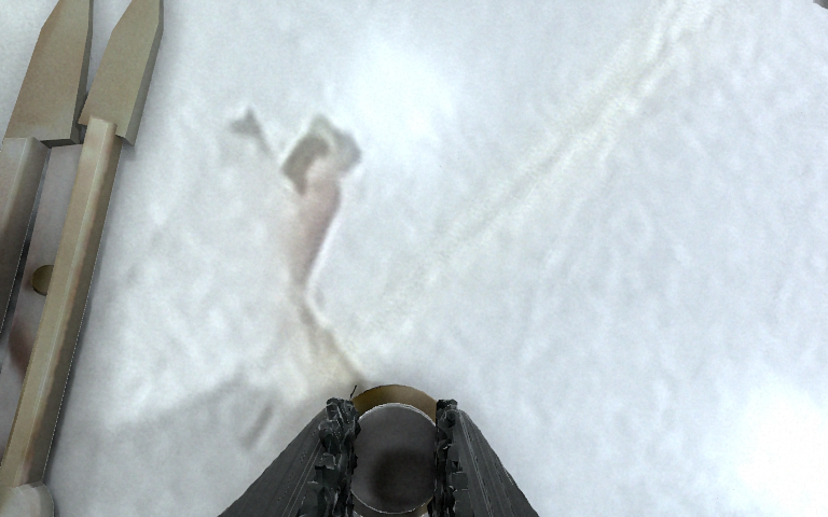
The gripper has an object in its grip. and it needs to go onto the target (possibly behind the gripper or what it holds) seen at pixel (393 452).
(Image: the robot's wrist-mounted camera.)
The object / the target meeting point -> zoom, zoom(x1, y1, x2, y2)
zoom(270, 237, 550, 517)
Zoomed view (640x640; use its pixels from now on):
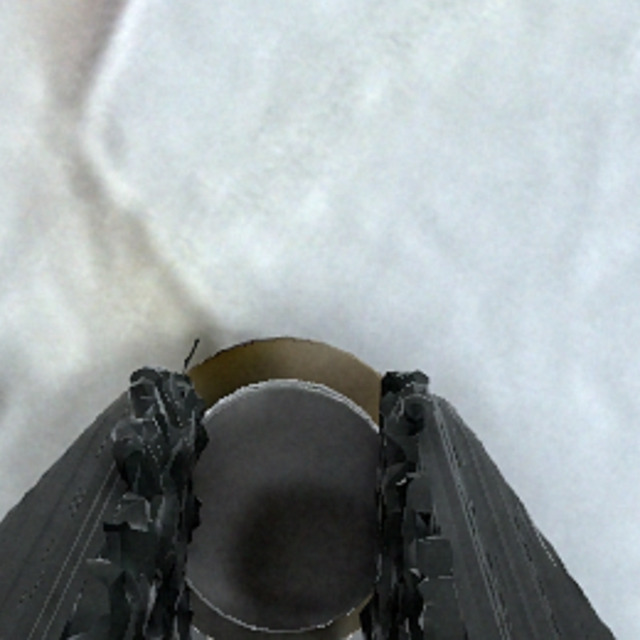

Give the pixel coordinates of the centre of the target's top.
(282, 492)

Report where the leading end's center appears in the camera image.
(285, 496)

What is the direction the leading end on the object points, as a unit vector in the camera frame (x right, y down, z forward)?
[-0.01, 0.12, 0.99]

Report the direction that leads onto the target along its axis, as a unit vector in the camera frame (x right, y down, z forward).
[-0.05, 0.23, 0.97]

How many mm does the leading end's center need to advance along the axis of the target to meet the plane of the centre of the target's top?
Unclear when looking along the axis: roughly 0 to 10 mm. A look from the side would settle it.

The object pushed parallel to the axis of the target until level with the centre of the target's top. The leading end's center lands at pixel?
(284, 490)

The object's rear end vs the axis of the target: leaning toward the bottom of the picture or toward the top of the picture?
Down

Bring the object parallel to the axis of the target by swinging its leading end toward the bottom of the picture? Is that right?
Yes

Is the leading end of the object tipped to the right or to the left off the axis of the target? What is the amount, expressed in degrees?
2° right
